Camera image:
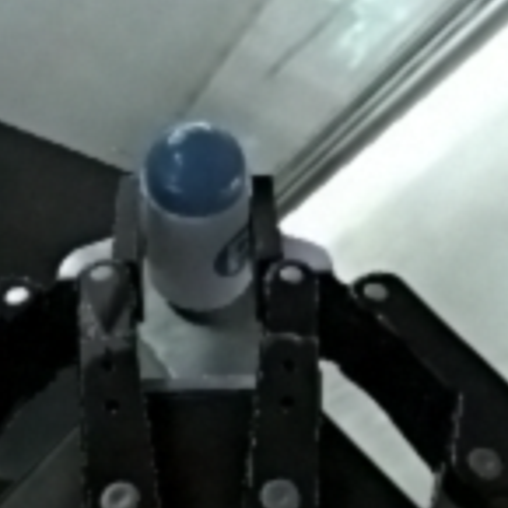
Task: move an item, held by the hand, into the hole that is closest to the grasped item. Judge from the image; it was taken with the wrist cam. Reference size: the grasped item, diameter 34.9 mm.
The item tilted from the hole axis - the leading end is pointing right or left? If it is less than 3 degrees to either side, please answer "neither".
neither
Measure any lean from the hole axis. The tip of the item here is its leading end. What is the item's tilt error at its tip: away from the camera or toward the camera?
The tip is off by 5.8° away from the camera.
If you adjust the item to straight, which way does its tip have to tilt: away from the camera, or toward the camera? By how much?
Toward the camera, 5.8 degrees
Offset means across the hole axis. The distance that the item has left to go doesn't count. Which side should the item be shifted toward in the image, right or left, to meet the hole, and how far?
Right, 5 mm
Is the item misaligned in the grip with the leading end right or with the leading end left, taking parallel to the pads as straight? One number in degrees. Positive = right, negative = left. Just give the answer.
0.6
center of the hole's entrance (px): [215, 281]
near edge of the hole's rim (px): [216, 327]
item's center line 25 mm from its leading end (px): [198, 220]
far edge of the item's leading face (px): [200, 222]
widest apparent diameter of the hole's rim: 108 px
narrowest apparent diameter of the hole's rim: 88 px
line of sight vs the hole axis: 36.2 degrees
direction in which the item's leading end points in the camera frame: [0.00, 0.62, 0.79]
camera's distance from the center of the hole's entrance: 22.5 cm
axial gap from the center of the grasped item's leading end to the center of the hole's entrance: 6 mm
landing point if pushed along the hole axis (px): [200, 276]
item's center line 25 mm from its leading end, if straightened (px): [199, 213]
